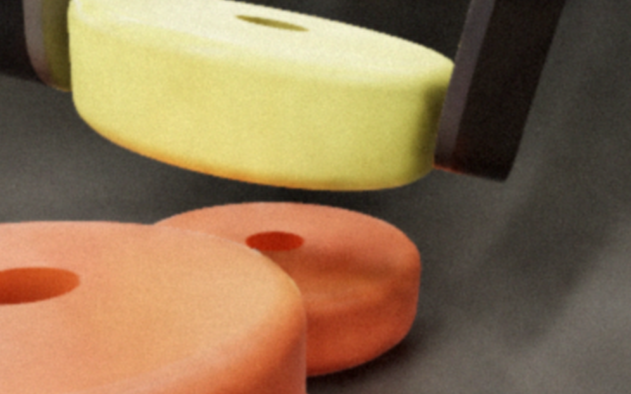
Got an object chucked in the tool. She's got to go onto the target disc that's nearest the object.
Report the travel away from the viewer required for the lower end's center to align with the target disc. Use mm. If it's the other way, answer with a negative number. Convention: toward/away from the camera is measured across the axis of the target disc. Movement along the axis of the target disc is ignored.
+7

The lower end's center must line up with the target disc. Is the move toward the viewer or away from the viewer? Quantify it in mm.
Away, 7 mm

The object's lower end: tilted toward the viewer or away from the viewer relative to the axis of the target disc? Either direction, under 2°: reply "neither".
Away

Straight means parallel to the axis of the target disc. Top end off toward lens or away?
toward

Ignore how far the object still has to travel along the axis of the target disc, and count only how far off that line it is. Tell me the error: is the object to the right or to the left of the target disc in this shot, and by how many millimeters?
To the left, 1 millimeter

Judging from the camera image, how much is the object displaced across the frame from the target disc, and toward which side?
1 mm toward the left
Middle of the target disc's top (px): [275, 237]
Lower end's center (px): [263, 134]
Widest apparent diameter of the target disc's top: 289 px
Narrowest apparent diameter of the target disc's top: 93 px
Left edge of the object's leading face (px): [79, 105]
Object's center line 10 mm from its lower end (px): [274, 27]
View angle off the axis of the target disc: 72°
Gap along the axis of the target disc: 13 mm
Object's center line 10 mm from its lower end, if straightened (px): [260, 25]
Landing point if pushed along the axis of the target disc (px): [265, 255]
